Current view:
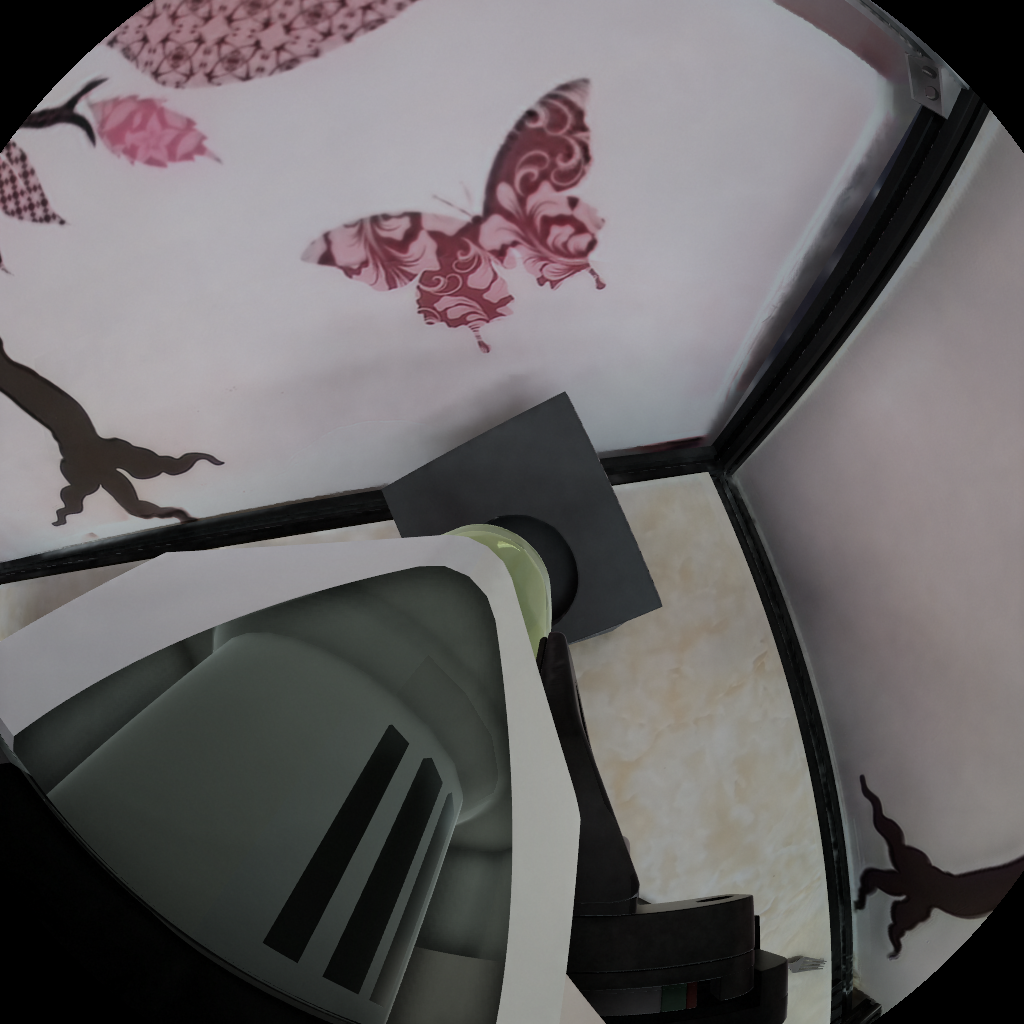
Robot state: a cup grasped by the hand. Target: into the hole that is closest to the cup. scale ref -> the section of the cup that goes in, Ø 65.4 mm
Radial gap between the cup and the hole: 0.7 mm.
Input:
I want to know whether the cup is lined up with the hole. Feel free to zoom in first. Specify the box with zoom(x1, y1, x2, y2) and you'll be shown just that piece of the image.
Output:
zoom(340, 430, 600, 690)
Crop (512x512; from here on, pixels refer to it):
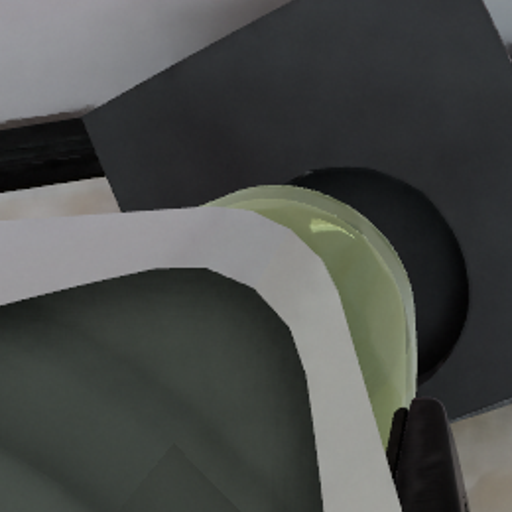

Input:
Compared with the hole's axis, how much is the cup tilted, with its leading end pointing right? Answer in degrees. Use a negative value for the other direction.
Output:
-2

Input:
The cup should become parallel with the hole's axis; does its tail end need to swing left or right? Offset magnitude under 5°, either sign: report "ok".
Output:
ok

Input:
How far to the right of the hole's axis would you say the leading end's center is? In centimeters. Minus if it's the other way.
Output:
-0.8

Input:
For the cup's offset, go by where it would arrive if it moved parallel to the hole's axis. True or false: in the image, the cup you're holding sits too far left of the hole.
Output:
True

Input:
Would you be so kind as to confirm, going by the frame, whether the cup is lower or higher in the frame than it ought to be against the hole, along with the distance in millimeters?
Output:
Higher, 1 mm

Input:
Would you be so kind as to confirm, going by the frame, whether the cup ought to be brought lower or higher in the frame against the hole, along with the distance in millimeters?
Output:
Lower, 1 mm

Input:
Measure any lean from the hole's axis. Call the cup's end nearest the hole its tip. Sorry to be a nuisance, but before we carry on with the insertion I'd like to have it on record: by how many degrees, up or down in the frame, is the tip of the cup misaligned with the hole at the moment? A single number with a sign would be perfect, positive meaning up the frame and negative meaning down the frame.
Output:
+12°

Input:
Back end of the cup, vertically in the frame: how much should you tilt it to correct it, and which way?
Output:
12°, up

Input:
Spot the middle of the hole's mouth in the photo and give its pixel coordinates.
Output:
(346, 288)

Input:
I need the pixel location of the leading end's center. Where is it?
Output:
(289, 304)

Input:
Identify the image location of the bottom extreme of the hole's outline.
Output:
(346, 403)

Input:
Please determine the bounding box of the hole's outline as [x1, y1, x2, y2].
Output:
[232, 167, 468, 402]

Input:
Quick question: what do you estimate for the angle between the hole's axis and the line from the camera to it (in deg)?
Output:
19

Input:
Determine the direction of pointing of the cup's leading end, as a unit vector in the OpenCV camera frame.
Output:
[0.22, -0.27, 0.94]

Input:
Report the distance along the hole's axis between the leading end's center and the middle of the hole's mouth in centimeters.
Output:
2.7 cm

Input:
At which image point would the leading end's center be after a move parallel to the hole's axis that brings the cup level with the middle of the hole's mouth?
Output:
(320, 281)

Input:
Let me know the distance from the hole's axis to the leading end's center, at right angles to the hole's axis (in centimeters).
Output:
0.8
